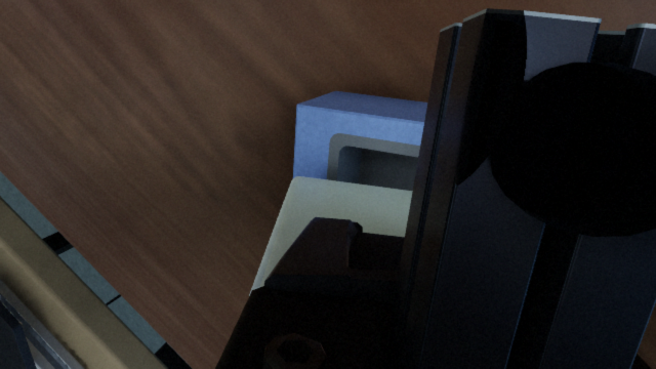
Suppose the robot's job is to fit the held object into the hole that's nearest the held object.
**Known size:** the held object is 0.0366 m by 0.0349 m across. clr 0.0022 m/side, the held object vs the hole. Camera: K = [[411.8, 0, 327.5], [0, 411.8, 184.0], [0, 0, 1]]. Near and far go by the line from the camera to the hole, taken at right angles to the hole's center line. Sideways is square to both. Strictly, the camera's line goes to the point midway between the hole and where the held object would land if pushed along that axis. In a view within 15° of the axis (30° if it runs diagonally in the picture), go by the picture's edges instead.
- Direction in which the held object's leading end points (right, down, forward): [0.08, -0.25, 0.96]

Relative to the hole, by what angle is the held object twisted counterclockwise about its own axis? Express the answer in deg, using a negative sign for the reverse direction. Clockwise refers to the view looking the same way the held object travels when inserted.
-1

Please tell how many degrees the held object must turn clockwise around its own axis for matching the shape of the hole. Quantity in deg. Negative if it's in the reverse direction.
-1
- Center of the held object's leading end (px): [348, 245]
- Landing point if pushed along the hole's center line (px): [353, 236]

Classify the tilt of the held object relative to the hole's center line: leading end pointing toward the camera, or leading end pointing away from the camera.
Away

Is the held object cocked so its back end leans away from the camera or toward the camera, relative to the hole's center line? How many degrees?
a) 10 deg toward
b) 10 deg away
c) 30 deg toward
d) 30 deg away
a
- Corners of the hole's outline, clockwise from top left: [339, 144], [491, 169], [459, 307], [328, 273]

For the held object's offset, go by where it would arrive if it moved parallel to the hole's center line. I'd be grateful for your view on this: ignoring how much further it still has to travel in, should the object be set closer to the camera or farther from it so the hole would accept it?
closer

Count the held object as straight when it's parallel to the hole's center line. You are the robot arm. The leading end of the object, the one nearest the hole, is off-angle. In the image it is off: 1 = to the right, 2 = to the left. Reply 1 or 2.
2

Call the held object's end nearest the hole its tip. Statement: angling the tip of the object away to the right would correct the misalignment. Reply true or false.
true
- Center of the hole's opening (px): [400, 226]

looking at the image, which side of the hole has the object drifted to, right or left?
left

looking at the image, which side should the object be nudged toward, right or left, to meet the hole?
right
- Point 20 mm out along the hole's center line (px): [386, 261]
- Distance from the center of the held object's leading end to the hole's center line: 14 mm
